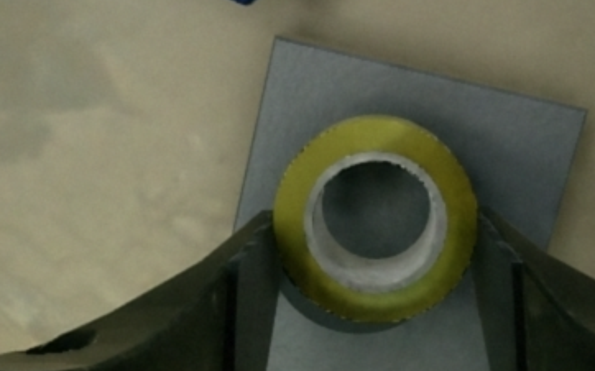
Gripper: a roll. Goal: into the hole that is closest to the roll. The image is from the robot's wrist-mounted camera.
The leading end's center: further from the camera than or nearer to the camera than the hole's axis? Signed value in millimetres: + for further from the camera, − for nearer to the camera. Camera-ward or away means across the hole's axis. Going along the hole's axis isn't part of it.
-16.8
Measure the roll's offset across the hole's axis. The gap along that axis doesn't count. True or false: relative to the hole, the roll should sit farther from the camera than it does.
True
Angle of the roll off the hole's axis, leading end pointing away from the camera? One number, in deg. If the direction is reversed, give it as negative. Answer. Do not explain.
6
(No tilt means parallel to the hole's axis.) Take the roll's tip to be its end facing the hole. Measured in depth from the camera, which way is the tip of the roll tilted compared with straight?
Away from the camera
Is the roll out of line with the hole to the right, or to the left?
right
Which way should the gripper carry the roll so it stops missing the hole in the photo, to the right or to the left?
It should carry it to the left.
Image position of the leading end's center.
[375, 205]
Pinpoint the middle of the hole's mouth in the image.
[359, 248]
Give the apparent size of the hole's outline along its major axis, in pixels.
184 px
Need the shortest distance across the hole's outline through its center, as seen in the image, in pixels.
174 px
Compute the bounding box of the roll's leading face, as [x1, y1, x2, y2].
[285, 114, 467, 295]
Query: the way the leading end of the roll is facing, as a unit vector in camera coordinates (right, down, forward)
[0.03, -0.02, 1.00]
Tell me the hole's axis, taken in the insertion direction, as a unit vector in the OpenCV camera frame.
[0.00, -0.13, 0.99]
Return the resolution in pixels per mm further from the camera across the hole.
3.3
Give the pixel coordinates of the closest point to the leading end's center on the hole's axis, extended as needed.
[359, 265]
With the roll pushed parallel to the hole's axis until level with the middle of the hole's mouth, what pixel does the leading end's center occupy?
[375, 192]
